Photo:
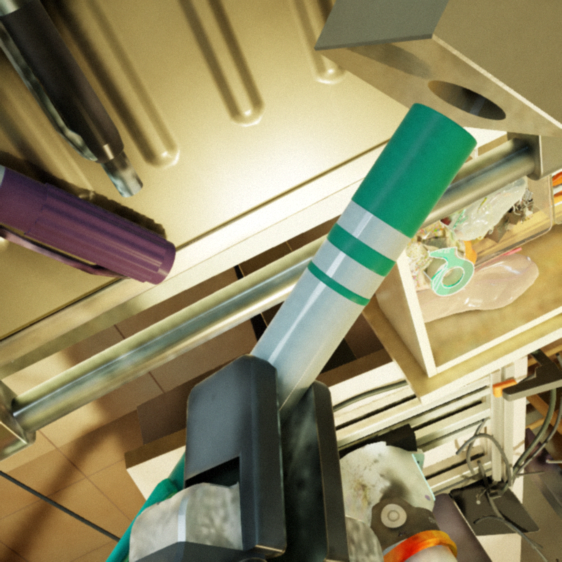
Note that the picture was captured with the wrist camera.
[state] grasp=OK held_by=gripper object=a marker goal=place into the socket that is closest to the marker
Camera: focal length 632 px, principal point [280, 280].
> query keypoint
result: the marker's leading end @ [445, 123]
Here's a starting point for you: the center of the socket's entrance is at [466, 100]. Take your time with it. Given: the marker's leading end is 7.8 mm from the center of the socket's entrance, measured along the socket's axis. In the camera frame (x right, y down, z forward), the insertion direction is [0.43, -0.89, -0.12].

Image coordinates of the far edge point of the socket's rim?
[461, 109]
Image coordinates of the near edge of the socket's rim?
[471, 90]
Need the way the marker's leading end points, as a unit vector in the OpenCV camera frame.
[0.54, -0.82, -0.19]
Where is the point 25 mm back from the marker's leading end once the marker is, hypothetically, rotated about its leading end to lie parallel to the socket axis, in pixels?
[386, 240]
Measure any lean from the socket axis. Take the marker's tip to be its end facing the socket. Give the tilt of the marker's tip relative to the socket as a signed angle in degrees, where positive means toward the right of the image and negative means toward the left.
+7°
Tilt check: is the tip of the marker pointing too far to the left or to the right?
right
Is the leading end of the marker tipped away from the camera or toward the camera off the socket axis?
Toward
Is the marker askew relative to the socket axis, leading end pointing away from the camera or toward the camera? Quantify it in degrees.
3 degrees toward
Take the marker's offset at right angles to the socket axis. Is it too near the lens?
Yes
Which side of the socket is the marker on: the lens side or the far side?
the lens side
